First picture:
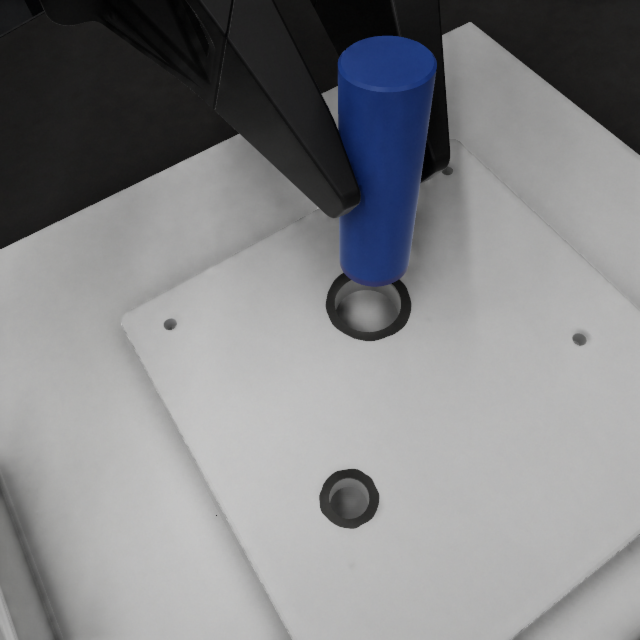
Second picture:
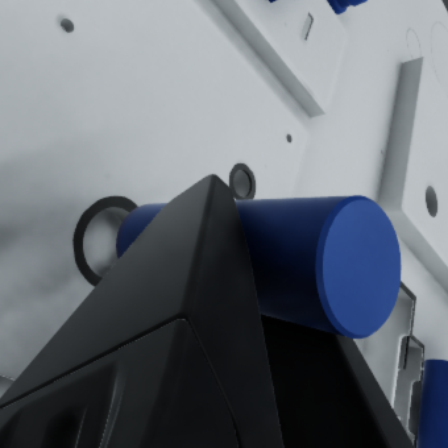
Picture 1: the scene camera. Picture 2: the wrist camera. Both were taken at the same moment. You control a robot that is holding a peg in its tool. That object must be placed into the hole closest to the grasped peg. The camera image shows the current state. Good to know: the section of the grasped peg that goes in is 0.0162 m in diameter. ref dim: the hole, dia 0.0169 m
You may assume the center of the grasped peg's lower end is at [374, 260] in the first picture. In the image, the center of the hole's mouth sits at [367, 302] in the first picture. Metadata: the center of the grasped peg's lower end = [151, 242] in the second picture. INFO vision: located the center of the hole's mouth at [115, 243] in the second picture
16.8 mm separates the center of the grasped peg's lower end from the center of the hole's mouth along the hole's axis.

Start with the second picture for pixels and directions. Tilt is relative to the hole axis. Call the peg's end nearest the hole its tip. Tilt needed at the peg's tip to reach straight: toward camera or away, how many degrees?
Toward, 7°
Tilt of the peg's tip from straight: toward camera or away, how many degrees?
Away, 7°
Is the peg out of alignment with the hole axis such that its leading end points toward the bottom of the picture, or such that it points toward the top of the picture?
Up
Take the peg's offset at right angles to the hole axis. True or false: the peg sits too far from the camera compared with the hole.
False
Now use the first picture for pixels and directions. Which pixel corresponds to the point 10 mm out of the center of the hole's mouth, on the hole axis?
[369, 282]
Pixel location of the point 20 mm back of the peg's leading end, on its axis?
[378, 196]
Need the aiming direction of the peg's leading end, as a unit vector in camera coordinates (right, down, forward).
[0.03, 0.58, 0.82]
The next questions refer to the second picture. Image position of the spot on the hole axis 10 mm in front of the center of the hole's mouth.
[139, 242]
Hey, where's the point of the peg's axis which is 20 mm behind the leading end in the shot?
[209, 248]
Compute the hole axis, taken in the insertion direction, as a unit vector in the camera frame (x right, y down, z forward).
[-0.67, 0.13, 0.73]
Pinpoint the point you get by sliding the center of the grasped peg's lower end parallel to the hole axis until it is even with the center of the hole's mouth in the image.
[109, 242]
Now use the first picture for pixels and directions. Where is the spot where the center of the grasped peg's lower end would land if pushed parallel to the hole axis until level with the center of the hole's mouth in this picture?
[371, 297]
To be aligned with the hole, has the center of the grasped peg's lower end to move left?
Yes
